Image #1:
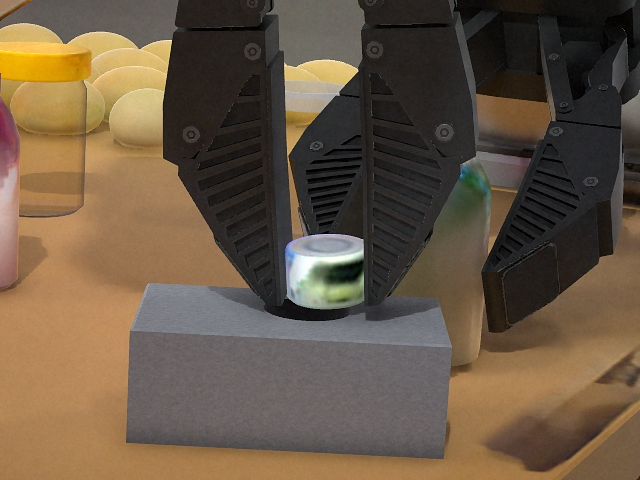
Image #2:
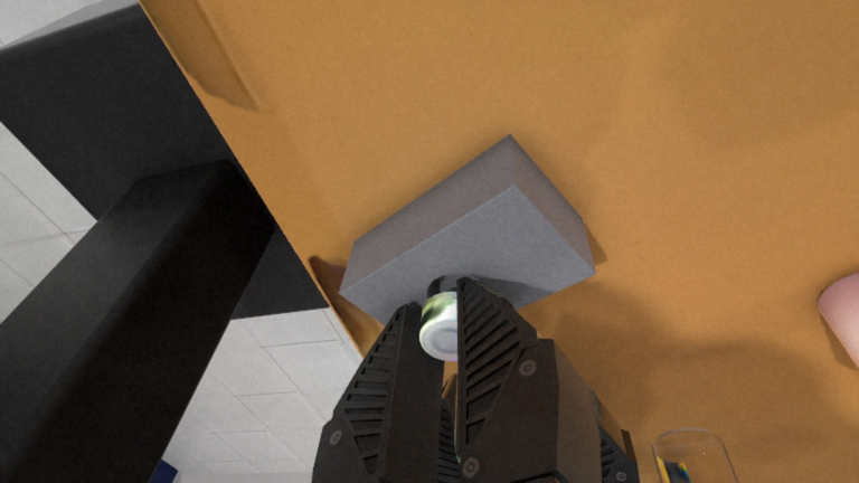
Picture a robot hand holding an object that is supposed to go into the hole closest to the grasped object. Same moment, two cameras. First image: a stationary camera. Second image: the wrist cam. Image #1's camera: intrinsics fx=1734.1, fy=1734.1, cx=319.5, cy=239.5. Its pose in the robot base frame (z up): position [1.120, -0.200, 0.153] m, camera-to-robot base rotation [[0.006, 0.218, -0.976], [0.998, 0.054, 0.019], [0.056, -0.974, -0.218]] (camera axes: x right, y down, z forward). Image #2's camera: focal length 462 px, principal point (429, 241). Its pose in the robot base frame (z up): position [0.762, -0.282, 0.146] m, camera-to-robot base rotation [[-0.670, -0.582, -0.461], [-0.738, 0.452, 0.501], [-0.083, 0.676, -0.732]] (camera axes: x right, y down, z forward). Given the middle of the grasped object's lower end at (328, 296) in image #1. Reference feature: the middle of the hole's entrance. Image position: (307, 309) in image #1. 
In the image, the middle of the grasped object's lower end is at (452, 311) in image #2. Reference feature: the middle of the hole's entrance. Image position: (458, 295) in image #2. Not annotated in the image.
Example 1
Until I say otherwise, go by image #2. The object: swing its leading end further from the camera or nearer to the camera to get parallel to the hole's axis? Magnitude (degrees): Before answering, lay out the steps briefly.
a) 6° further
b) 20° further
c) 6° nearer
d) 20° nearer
Leading end at (452, 311)
10 mm back along its center line: (451, 331)
If it were straight, that would be at (451, 333)
The difference has a component of 1.7 px nearer to the camera
At about 1.64 px/mm, that's 1.7 / 1.64 = 1.0 mm
Its rear end leans asin(1.0 / 10) = 6° that way, so its leading end points further from the camera
Answer: c

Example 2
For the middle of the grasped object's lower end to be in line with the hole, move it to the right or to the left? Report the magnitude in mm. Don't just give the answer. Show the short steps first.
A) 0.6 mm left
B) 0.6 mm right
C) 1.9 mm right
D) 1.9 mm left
Leading end at (452, 311), hole at (458, 295)
Gap along the axis ≈ 2.9 mm
Pushed straight in, it lands at (452, 305)
Its miss has a component of 5.0 px to the left
Scale that way ≈ 2.62 px/mm
Offset = 5.0 / 2.62 = 1.9 mm
Answer: C

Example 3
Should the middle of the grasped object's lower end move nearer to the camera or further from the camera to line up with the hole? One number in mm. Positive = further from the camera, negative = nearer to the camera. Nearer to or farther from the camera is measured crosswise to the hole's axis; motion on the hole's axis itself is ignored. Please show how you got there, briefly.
Image #2: leading end at (452, 311), hole at (458, 295)
Image #1: leading end at (328, 296), hole at (307, 309)
Let g be the gap along the axis, d the offset away from image #2's camera, and s the offset to the right in image #2
s ≈ -1.9 mm
In image #2 it looks 6.4 mm out along the axis: 0.76 g + 0.65 d = 6.4
In image #1 it looks 5.6 mm across the axis (right is positive): 0.66 d - 0.75 s = 5.6
Solving: g = 3.0 mm, d = 6.3 mm
Answer: -6.3
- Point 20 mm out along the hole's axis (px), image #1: (311, 238)
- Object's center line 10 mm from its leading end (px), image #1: (327, 262)
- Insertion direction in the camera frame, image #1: [-0.06, 0.97, 0.22]
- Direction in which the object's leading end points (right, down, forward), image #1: [0.02, 0.96, 0.29]
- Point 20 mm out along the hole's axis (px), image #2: (456, 339)
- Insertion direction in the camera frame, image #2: [0.08, -0.68, 0.73]
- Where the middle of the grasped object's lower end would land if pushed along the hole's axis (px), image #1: (327, 307)

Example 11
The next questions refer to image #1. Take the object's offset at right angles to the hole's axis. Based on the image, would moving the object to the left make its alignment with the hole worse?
No

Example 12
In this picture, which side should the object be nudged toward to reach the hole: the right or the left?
It should be nudged toward the left.
